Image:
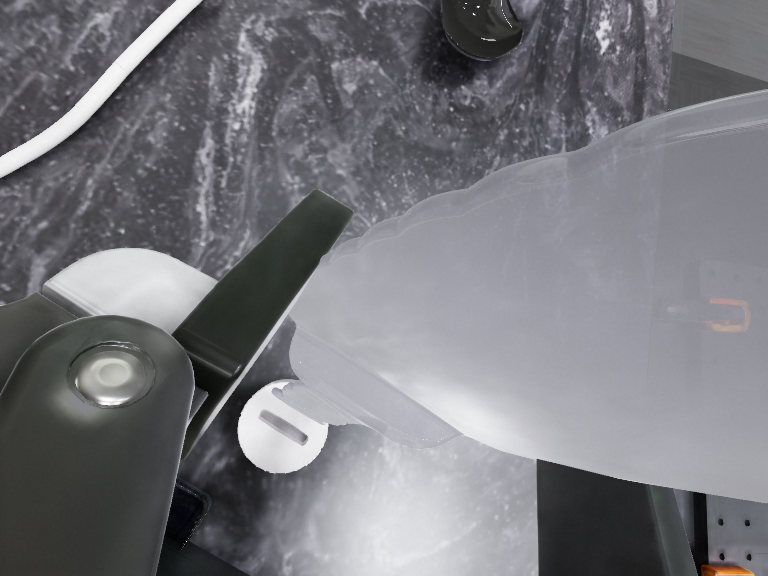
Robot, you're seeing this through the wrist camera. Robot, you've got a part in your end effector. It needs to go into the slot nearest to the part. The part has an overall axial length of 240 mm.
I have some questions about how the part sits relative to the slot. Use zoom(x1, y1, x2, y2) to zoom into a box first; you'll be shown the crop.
zoom(220, 340, 350, 470)
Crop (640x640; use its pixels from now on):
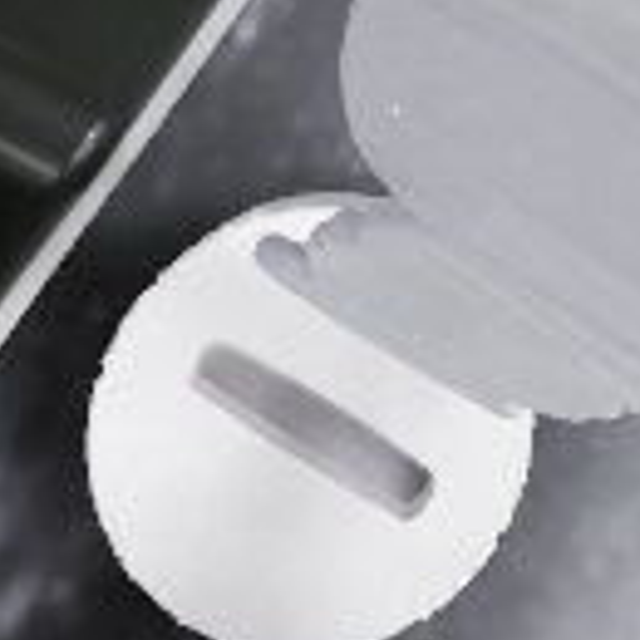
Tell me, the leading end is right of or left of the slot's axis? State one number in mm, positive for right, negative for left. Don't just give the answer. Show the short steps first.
Leading end at [365, 322], slot at [313, 429]
Gap along the axis ≈ 1.2 mm
Pushed straight in, it lands at [365, 321]
Its miss has a component of 48.2 px right
Scale that way ≈ 10.66 px/mm
Offset = 48.2 / 10.66 = 4.5 mm
So: 4.5
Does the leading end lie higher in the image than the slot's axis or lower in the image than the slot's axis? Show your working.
Leading end at [365, 322], slot at [313, 429]
Gap along the axis ≈ 1.2 mm
Pushed straight in, it lands at [365, 321]
Its miss has a component of 107.1 px up in the image
Scale that way ≈ 10.78 px/mm
Offset = 107.1 / 10.78 = 9.9 mm
So: Higher
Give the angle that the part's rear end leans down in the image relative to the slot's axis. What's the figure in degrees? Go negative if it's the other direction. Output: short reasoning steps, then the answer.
Leading end at [365, 322]
50 mm back along its center line: [469, 308]
If it were straight, that would be at [358, 388]
The difference has a component of 76.5 px up in the image
At about 13.79 px/mm, that's 76.5 / 13.79 = 5.5 mm
Its rear end leans asin(5.5 / 50) = 6° that way, so its leading end points down in the image
So: -6
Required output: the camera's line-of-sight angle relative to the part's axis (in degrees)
9
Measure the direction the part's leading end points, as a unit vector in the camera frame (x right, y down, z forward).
[-0.34, 0.26, 0.91]
